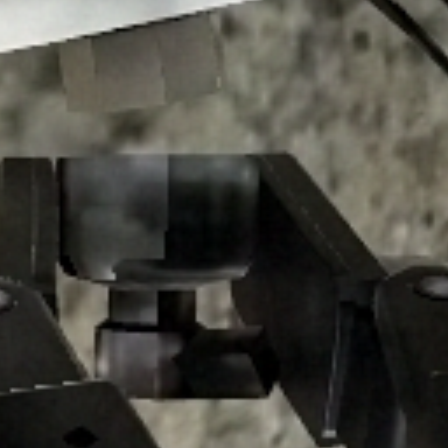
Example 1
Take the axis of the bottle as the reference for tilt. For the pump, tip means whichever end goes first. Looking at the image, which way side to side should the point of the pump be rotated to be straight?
Left
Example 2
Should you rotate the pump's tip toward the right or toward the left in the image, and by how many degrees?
Toward the left, 10°
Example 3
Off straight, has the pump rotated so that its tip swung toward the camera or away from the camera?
Away from the camera
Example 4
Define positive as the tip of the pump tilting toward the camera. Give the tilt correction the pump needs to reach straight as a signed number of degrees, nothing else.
9
